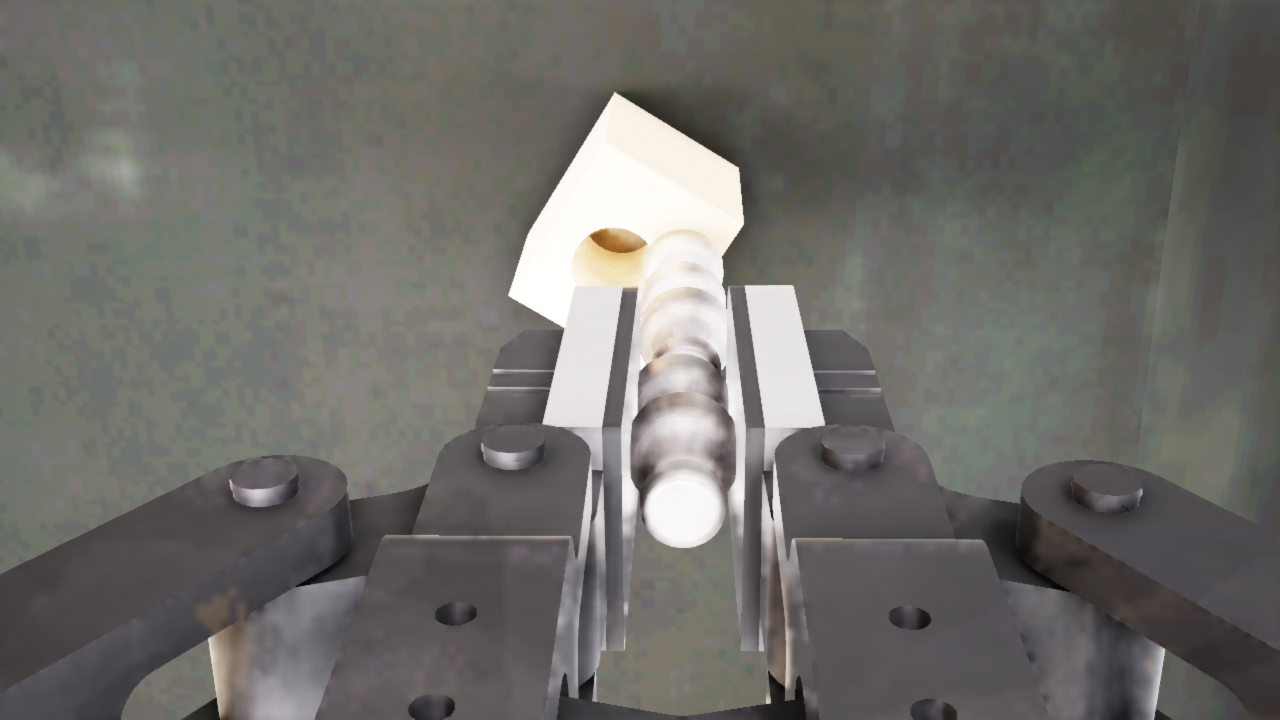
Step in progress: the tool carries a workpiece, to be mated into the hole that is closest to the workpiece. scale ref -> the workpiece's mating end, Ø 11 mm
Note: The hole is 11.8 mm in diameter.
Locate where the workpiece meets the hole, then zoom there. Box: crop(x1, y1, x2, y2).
crop(510, 100, 920, 510)
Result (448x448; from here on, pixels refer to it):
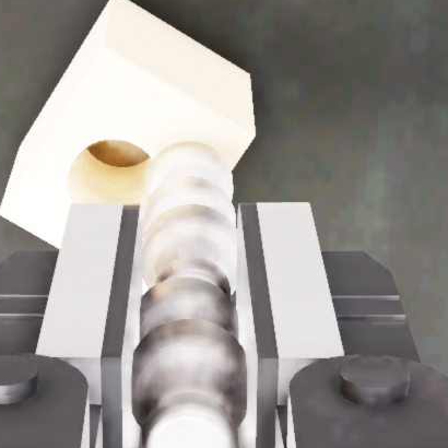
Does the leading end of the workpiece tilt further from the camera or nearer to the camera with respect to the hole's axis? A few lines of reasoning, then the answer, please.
If it were straight, the workpiece would be seen about 20° from end-on
It's seen about 16° from end-on
Its tail end leans 20 - 16 = 4° nearer to the camera, so its leading end points further from the camera
Final answer: Further
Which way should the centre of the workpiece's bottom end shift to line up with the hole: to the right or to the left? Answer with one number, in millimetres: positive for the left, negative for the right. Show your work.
Leading end at (189, 181), hole at (113, 183)
Gap along the axis ≈ 0.4 mm
Pushed straight in, it lands at (189, 180)
Its miss has a component of 75.0 px to the right
Scale that way ≈ 7.94 px/mm
Offset = 75.0 / 7.94 = 9.4 mm
Final answer: 9.4
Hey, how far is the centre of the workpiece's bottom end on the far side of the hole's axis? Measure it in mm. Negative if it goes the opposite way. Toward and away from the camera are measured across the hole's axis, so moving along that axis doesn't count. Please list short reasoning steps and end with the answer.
Leading end at (189, 181), hole at (113, 183)
Gap along the axis ≈ 0.4 mm
Pushed straight in, it lands at (189, 180)
Its miss has a component of 9.3 px nearer to the camera
Scale that way ≈ 7.47 px/mm
Offset = 9.3 / 7.47 = 1.2 mm
Final answer: -1.2
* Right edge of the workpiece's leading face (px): (232, 185)
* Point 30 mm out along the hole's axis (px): (99, 278)
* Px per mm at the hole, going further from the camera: 7.5
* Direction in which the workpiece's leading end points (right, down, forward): [0.03, -0.33, 0.94]
